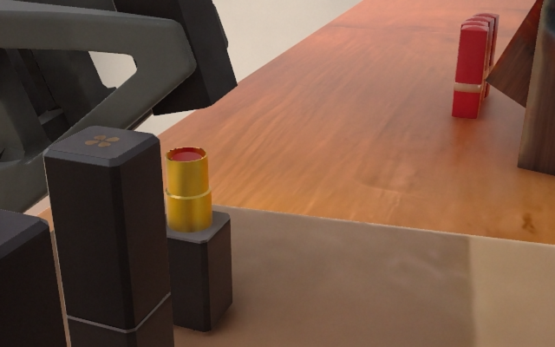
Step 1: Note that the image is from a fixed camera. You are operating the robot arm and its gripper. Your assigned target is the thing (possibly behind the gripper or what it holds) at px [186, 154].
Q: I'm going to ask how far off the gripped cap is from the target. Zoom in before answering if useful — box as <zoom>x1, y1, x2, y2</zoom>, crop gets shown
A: <zoom>110, 0, 340, 230</zoom>
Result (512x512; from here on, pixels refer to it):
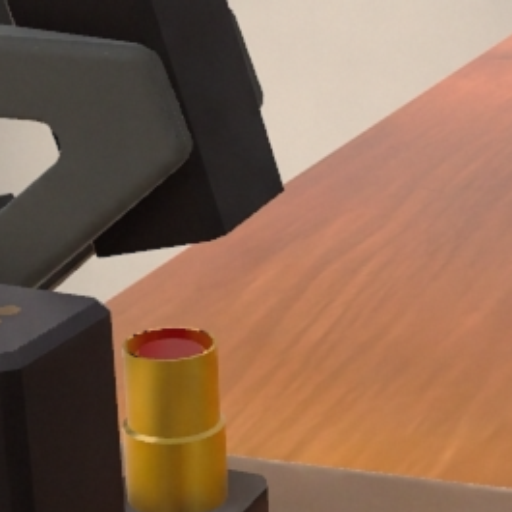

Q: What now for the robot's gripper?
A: Swing the gripped cap's upper end 15° right and 3° towards the camera, pivoting on its bottom. Shift the gripped cap 3.7 mm left. Then guide it straight on.
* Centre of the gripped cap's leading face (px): (191, 222)
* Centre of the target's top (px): (169, 343)
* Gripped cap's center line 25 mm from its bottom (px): (131, 40)
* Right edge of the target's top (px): (217, 341)
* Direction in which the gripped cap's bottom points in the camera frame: [0.27, 0.90, 0.36]
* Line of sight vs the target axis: 69°
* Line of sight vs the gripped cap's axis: 77°
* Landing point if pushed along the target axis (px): (196, 342)
